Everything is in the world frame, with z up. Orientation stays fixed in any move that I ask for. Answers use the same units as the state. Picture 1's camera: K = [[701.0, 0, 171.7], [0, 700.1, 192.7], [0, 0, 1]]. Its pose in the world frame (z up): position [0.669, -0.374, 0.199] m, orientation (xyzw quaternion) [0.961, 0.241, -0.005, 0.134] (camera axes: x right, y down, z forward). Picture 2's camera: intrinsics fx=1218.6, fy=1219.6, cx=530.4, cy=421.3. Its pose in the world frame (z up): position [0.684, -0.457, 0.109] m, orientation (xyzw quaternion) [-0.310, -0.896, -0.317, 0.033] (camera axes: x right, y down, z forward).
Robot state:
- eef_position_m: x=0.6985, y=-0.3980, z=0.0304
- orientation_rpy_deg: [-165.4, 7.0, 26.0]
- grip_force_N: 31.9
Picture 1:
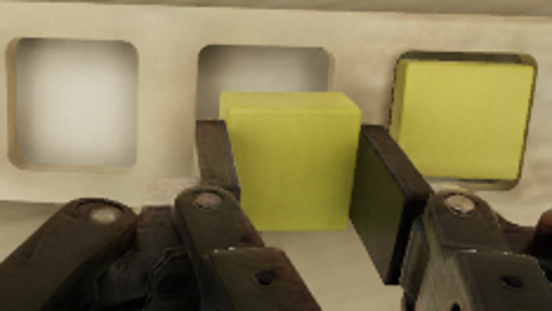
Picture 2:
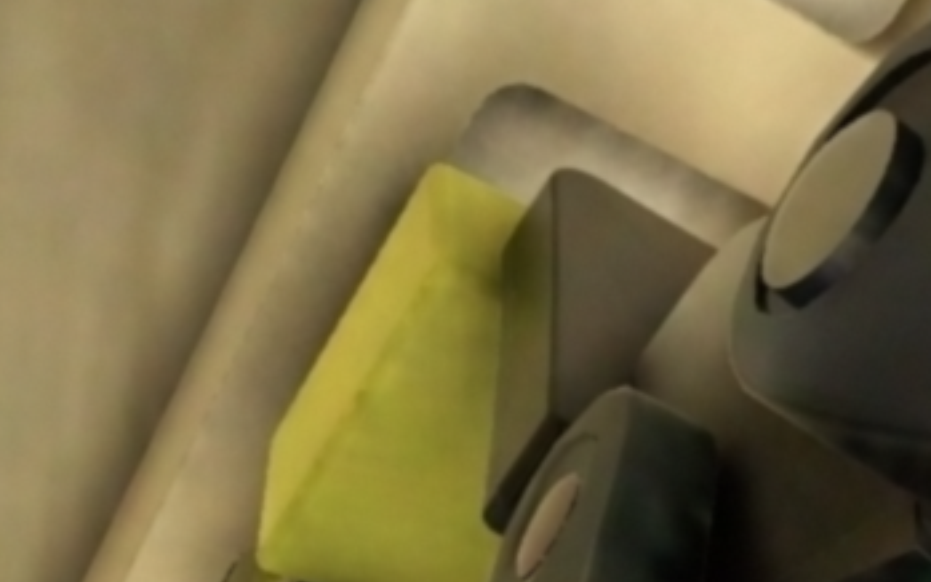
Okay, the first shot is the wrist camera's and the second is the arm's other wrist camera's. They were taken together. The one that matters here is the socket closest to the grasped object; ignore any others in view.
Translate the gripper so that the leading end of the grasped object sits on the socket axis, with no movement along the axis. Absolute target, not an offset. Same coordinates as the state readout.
x=0.6918, y=-0.3930, z=0.0304
